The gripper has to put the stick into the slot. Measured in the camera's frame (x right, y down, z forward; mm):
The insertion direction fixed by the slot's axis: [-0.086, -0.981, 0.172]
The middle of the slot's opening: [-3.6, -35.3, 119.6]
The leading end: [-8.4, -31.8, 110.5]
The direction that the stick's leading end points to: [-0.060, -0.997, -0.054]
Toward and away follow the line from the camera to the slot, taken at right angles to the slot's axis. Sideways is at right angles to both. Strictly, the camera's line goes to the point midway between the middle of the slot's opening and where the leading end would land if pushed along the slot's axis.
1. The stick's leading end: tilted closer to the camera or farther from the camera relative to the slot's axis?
closer

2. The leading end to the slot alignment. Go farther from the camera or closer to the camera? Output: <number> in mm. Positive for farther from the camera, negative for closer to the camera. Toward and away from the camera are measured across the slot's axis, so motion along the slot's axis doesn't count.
8

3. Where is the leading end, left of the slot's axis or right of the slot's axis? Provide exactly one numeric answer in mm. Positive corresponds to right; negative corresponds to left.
-5

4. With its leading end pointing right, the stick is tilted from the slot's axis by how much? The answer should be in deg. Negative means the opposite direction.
1
